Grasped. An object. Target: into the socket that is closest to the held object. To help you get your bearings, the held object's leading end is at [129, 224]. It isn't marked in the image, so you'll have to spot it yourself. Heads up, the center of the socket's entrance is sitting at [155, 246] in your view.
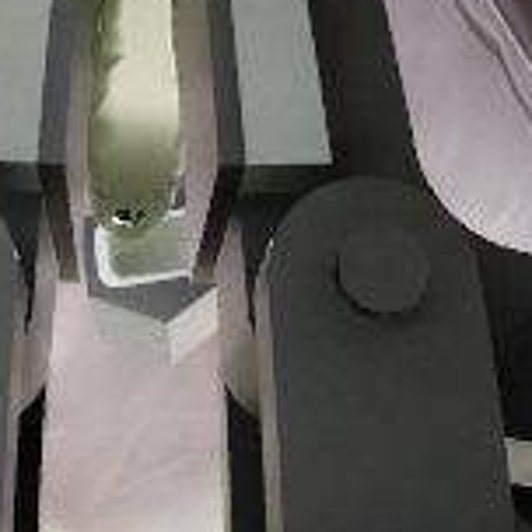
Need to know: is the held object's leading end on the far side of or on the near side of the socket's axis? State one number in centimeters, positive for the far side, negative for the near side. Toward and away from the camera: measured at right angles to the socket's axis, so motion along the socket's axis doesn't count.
0.4

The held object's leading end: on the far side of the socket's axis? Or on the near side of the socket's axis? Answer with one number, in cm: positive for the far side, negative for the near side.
0.4

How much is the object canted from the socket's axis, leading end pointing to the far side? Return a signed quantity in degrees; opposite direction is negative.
4

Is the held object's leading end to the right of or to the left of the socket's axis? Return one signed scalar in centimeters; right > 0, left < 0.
-0.4

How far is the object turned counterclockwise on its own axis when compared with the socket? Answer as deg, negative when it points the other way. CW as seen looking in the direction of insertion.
-7

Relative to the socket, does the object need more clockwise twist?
No.

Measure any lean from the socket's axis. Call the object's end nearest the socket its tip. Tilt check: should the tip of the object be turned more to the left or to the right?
right

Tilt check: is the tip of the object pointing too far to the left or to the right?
left

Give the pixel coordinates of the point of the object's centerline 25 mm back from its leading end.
[130, 155]

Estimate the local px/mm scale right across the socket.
6.0

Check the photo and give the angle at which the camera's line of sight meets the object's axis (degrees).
23

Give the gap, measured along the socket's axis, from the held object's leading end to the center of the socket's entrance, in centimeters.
0.2

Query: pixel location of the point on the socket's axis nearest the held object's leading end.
[154, 242]

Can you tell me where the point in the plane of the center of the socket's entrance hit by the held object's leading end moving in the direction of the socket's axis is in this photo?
[129, 228]

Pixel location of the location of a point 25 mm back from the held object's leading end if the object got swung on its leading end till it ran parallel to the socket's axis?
[116, 146]
